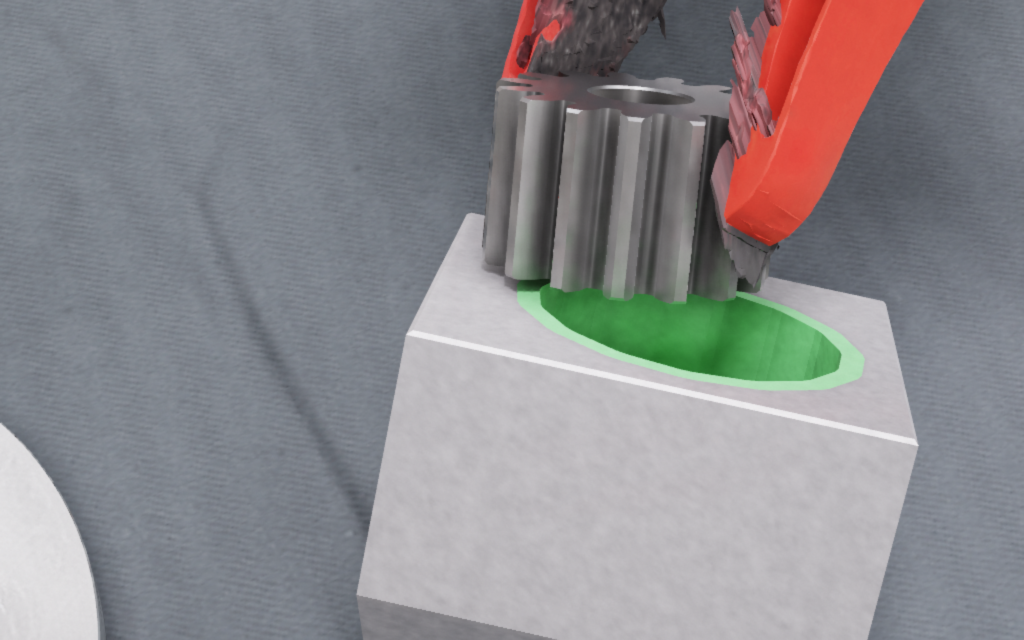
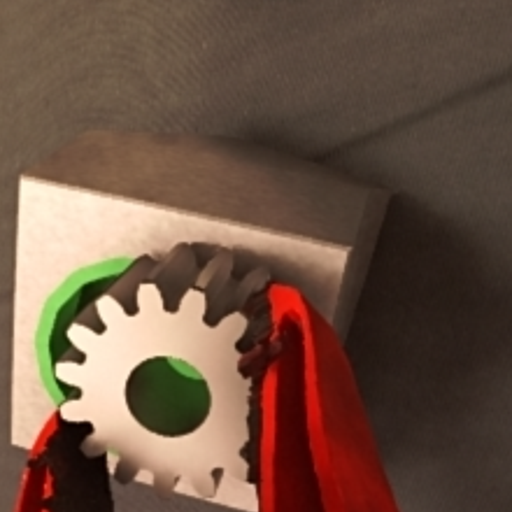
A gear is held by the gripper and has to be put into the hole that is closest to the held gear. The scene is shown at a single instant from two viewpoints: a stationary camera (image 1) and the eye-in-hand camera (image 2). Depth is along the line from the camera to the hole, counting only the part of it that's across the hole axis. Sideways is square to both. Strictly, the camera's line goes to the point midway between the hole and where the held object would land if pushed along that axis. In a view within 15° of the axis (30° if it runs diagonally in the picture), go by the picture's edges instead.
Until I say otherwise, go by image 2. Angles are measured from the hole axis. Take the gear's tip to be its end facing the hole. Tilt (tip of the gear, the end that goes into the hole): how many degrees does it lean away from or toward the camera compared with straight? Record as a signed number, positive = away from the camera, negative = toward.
7°

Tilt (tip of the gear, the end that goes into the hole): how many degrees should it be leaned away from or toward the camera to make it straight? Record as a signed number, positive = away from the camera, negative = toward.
-7°

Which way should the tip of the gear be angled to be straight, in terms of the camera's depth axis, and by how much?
Toward the camera, 7°

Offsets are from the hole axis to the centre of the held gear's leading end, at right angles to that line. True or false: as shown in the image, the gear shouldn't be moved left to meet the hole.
False

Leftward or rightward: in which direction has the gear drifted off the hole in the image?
Rightward

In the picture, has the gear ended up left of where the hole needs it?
No

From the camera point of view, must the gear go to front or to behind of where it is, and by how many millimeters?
To behind, 14.3 mm

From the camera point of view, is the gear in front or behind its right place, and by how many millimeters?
In front, 14.3 mm
